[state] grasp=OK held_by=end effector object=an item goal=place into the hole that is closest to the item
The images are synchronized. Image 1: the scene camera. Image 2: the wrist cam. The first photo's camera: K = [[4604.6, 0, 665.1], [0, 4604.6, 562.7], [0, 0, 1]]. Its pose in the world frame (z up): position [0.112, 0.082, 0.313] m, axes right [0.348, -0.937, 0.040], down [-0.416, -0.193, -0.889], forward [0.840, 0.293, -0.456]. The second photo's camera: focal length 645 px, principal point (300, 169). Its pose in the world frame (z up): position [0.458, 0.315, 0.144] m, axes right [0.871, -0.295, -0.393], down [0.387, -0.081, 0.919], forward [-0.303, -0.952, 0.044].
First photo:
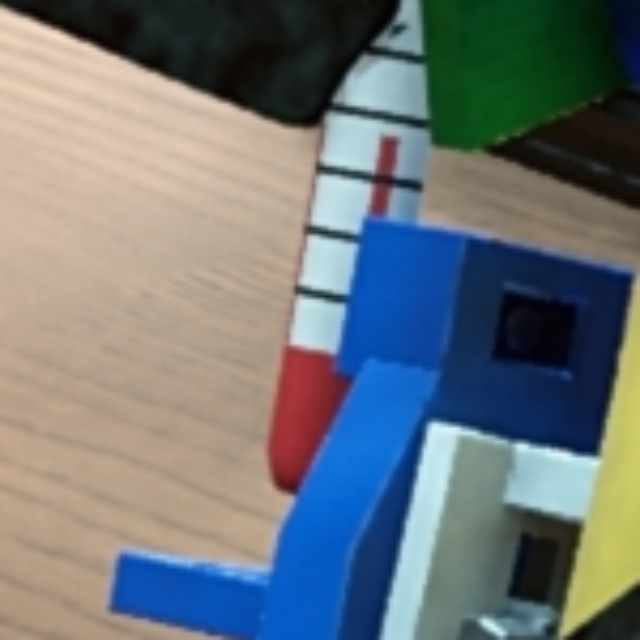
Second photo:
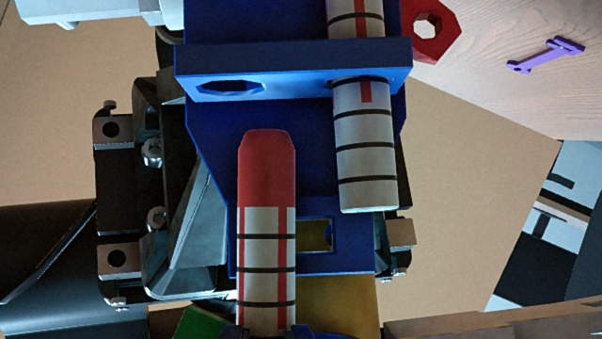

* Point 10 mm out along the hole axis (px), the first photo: (274, 454)
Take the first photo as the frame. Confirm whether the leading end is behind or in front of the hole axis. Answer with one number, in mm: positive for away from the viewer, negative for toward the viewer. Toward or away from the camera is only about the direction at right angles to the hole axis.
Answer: 3.7
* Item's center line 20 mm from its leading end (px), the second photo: (266, 259)
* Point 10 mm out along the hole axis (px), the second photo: (234, 150)
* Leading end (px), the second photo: (266, 131)
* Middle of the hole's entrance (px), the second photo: (231, 87)
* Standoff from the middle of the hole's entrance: 7.2 mm
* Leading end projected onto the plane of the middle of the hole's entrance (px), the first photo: (296, 582)
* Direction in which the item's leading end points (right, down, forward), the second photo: [0.00, -1.00, 0.09]
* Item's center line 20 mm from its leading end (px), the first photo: (355, 255)
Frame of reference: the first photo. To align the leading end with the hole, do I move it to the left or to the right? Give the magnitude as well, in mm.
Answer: Left, 3.8 mm
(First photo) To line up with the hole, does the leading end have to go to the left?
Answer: Yes
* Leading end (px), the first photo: (313, 496)
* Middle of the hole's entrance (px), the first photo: (250, 575)
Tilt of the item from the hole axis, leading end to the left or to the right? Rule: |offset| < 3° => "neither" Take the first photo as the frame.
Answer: neither
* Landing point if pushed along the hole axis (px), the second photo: (264, 86)
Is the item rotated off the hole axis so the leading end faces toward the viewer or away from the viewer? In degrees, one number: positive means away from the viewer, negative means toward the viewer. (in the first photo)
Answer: 3
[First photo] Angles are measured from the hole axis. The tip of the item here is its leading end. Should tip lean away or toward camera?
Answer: toward
